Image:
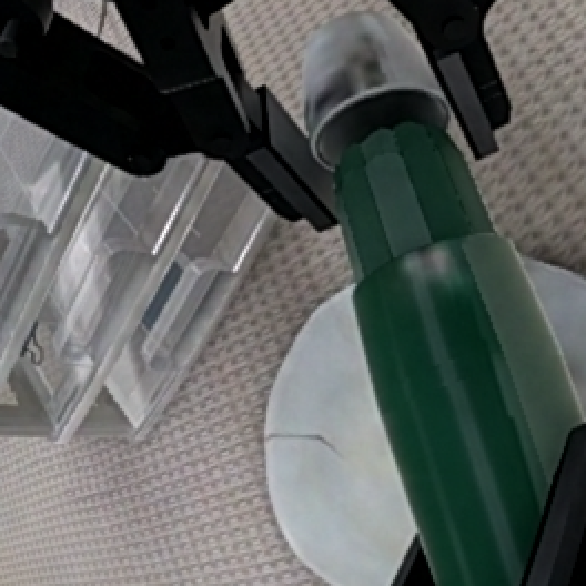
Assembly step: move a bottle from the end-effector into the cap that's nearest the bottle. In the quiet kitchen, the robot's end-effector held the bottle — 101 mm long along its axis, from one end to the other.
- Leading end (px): [393, 159]
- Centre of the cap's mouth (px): [383, 134]
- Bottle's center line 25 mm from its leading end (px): [424, 250]
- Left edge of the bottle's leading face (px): [334, 179]
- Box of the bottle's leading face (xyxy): [332, 119, 452, 193]
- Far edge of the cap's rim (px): [394, 166]
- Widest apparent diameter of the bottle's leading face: 125 px
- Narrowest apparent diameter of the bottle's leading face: 64 px
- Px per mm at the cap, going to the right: 3.8
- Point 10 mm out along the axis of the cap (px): [394, 165]
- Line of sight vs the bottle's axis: 59°
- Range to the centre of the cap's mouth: 16.2 cm
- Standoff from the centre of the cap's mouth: 13 mm
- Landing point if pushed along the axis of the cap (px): [379, 117]
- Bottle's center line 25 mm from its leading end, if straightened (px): [424, 250]

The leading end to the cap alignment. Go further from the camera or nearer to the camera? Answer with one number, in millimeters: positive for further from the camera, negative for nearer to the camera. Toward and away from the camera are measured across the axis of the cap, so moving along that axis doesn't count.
8
